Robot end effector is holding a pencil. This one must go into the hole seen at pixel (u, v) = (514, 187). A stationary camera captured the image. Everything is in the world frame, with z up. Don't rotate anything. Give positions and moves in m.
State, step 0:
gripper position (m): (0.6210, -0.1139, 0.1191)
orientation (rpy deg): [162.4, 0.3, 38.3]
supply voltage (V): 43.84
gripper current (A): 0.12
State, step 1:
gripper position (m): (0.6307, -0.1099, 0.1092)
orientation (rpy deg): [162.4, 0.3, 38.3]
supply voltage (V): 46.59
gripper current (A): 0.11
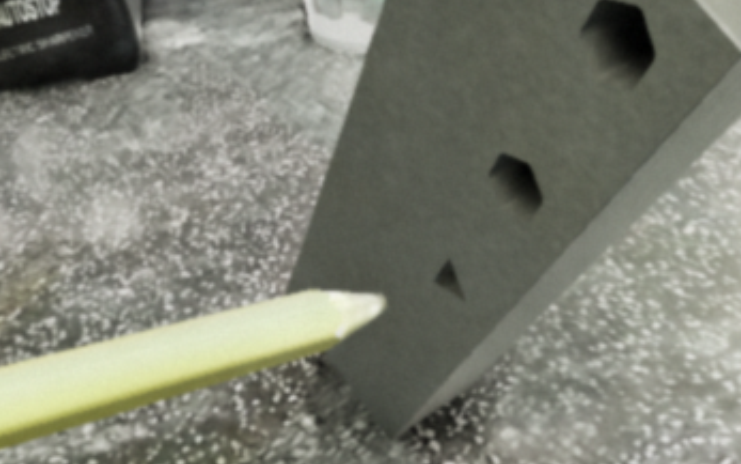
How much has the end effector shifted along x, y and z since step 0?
(0.0097, 0.0040, -0.0099)
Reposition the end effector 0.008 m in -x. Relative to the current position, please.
(-0.0080, 0.0000, 0.0000)
